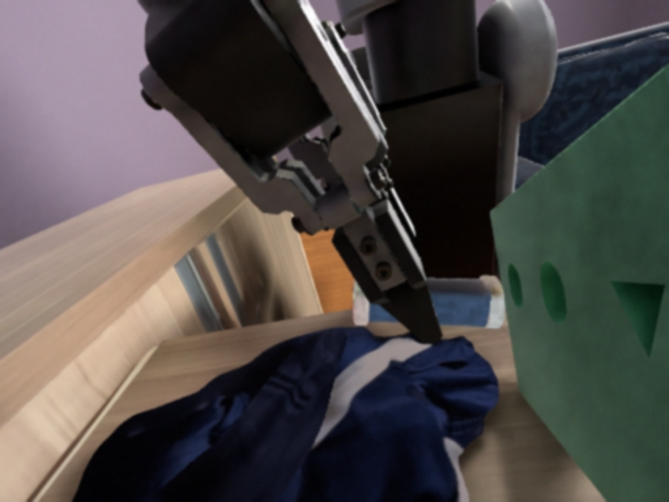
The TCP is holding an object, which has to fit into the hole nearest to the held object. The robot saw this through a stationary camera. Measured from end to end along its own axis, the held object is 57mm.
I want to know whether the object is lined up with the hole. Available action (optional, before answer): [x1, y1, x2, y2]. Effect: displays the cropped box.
[280, 150, 610, 480]
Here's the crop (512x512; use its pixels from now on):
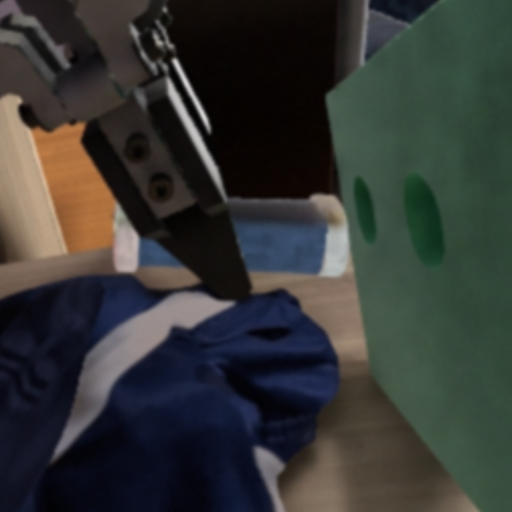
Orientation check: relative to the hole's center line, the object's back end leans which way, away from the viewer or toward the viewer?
toward
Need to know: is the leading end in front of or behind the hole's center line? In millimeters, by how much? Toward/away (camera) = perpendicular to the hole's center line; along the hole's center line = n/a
behind, 2 mm
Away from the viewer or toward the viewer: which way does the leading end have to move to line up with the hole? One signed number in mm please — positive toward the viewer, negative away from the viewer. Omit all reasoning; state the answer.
2
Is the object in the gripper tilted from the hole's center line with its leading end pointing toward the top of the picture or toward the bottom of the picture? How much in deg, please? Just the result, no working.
down, 6.3 degrees
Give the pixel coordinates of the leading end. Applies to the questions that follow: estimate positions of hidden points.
[337, 235]
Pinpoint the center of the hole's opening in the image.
[422, 220]
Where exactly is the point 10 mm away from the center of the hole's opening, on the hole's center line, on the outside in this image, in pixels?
[377, 224]
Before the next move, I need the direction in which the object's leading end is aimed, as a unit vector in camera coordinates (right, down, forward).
[0.98, -0.02, -0.18]
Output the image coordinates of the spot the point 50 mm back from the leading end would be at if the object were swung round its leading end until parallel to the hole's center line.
[144, 253]
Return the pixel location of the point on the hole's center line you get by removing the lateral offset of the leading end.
[337, 228]
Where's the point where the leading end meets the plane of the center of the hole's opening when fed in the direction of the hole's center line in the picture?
[420, 227]
